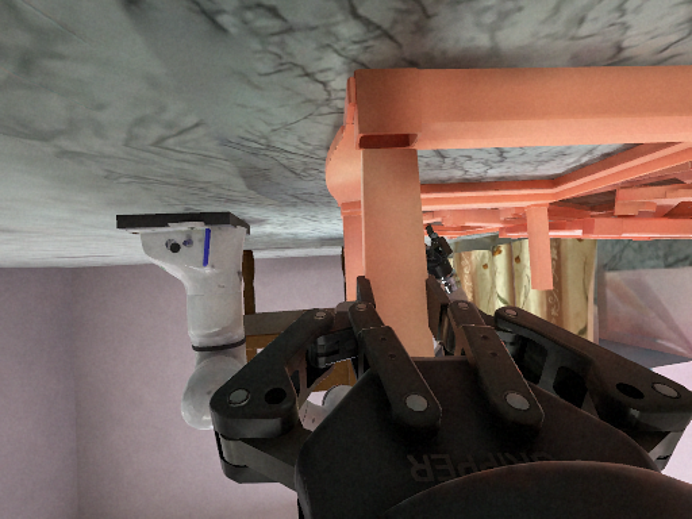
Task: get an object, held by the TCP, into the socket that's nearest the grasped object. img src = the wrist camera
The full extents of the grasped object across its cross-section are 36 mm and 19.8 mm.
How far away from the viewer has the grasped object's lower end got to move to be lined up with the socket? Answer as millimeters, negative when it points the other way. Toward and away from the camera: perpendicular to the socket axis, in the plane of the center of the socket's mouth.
-8.4
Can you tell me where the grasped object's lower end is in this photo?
(387, 158)
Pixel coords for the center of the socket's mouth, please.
(387, 141)
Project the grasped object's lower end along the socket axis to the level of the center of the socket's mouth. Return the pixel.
(386, 146)
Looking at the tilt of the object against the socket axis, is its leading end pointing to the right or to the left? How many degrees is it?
0 deg
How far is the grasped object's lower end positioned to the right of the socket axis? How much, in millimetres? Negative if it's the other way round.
-0.3
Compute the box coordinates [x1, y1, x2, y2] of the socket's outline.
[357, 133, 419, 148]
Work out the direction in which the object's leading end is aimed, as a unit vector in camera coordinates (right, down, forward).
[-0.01, -0.97, 0.26]
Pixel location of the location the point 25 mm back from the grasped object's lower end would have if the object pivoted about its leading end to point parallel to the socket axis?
(389, 194)
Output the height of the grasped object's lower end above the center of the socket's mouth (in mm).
7.9
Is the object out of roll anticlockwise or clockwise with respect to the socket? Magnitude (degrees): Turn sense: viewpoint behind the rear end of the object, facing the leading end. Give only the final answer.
3 deg anticlockwise
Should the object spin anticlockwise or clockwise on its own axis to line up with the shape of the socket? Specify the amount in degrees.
3 deg clockwise
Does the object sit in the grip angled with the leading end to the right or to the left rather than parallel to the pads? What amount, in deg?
0 deg
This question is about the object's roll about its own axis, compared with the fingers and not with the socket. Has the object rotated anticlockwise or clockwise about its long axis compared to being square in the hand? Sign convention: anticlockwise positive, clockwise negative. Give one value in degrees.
+1
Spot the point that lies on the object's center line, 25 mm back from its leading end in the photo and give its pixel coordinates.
(389, 191)
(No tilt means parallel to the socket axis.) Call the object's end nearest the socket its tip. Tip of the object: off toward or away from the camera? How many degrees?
Away, 14°
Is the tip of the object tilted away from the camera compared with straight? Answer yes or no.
yes
